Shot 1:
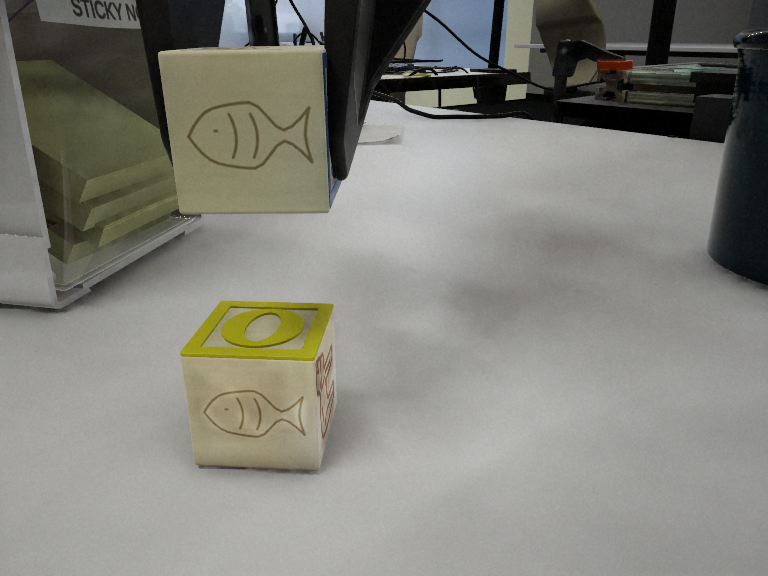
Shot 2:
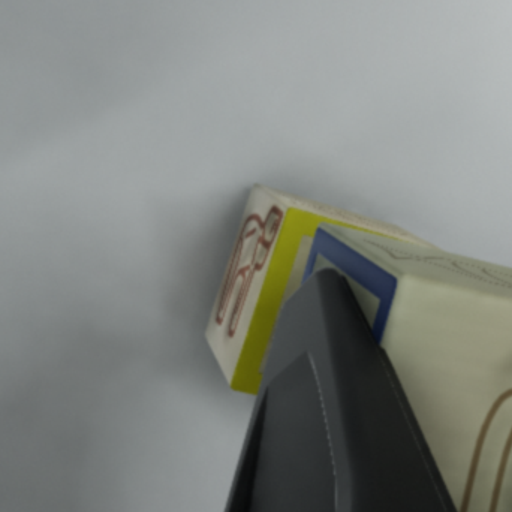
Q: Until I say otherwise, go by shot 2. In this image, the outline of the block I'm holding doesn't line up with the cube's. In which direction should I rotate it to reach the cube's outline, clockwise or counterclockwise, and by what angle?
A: Clockwise, 2°.
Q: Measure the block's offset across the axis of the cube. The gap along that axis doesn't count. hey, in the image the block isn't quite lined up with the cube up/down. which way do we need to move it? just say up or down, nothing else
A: down
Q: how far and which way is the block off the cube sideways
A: 3.0 mm left
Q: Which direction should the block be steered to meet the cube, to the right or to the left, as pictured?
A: It should be steered to the right.
